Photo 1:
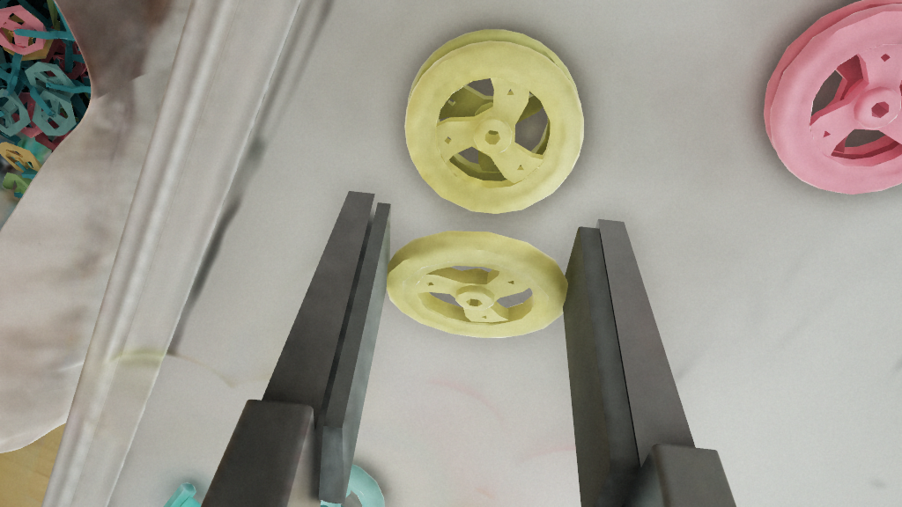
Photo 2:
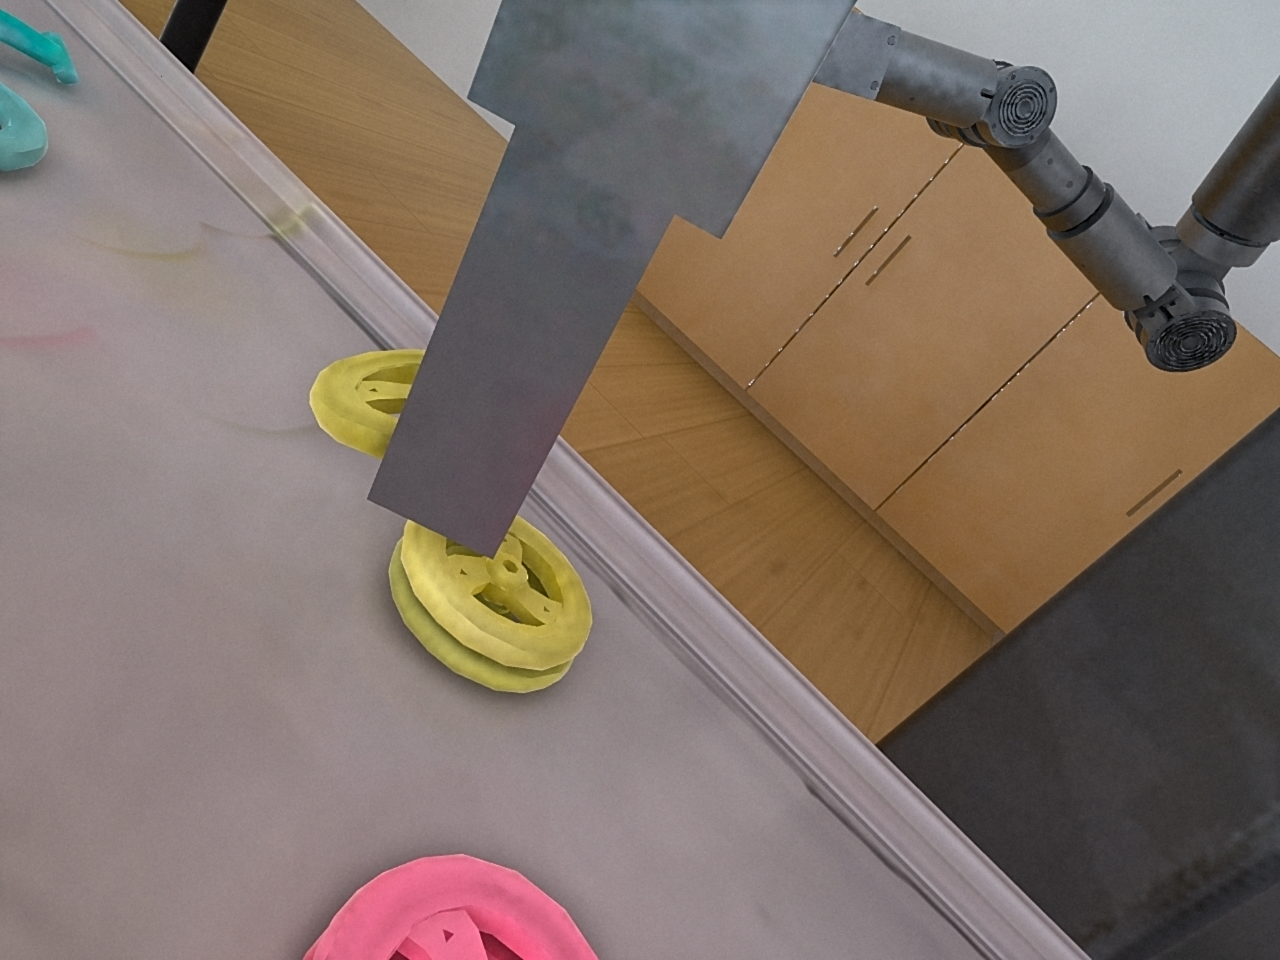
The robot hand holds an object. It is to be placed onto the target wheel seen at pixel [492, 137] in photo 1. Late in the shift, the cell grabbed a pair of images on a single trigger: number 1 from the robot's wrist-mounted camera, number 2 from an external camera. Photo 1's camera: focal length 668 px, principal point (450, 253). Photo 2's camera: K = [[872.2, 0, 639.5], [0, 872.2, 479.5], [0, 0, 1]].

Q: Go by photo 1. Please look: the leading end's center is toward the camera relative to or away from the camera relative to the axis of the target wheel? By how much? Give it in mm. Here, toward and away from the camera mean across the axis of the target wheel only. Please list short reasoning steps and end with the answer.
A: Photo 1: leading end at (477, 276), target wheel at (492, 137)
Photo 2: leading end at (435, 420), target wheel at (510, 566)
Let g be the gap along the axis, d the offset away from photo 1's camera, and s the offset to the right in photo 1
s ≈ 0.3 mm
In photo 1 it looks 23.2 mm out along the axis: 0.35 g + 0.94 d = 23.2
In photo 2 it looks 8.4 mm out along the axis: 0.85 g - 0.1 d - 0.52 s = 8.4
Solving: g = 12.4 mm, d = 20.1 mm
Final answer: 20.1 mm away
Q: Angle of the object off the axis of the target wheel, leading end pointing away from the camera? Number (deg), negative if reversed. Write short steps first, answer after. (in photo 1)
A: If it were straight, the object would be seen about 32° from end-on
It's seen about 60° from end-on
Its back end leans 60 - 32 = 28° away from the camera, so its leading end points toward the camera
Final answer: -28
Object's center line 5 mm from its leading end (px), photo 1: (474, 302)
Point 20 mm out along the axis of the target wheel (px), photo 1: (486, 187)
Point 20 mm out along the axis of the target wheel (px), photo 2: (593, 466)
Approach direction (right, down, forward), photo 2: [-0.61, 0.70, 0.38]
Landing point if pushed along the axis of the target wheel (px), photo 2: (387, 487)
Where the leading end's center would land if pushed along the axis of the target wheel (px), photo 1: (481, 240)
